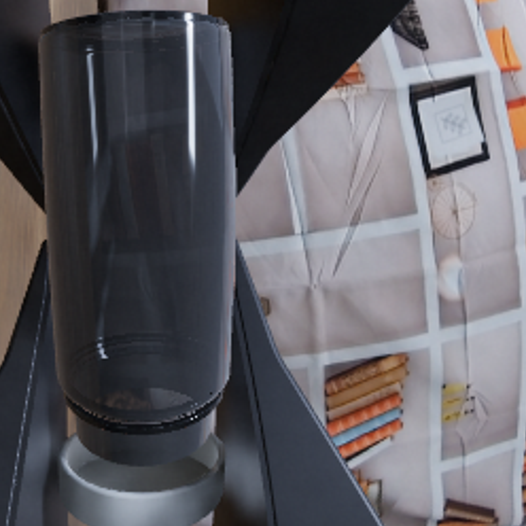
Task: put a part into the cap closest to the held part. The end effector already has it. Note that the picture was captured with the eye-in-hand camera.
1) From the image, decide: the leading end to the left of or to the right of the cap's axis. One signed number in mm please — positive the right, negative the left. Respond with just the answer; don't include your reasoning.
0
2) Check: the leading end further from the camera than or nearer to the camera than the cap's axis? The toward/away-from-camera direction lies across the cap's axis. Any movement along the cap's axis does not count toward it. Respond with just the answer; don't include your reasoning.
further
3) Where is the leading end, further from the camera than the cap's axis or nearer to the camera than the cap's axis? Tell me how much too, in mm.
further, 7 mm
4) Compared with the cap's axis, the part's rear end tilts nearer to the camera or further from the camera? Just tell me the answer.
nearer
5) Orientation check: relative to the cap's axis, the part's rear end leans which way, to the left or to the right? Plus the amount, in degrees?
0°
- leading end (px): (143, 423)
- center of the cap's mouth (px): (141, 450)
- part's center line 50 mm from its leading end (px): (140, 212)
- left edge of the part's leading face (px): (76, 422)
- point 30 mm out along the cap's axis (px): (141, 323)
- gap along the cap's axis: 4 mm
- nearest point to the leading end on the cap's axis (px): (141, 436)
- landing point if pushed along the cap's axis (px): (143, 436)
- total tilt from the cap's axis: 11°
